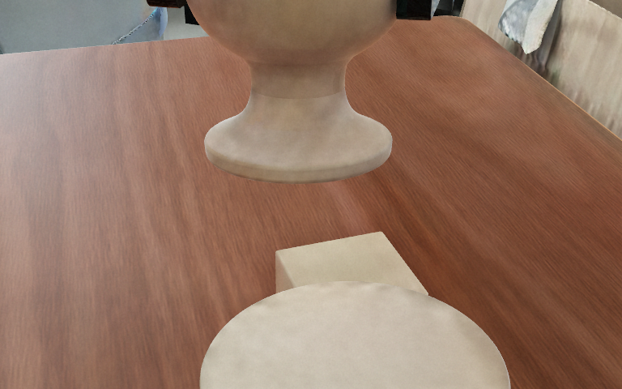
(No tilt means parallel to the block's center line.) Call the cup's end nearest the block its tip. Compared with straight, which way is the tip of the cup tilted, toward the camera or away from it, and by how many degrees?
Toward the camera, 7°
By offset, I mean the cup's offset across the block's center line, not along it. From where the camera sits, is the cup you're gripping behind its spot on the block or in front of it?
Behind
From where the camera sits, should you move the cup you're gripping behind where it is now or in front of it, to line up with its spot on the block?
In front
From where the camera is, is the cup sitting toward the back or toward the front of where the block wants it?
back
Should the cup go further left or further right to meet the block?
right
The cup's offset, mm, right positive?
-11.8 mm
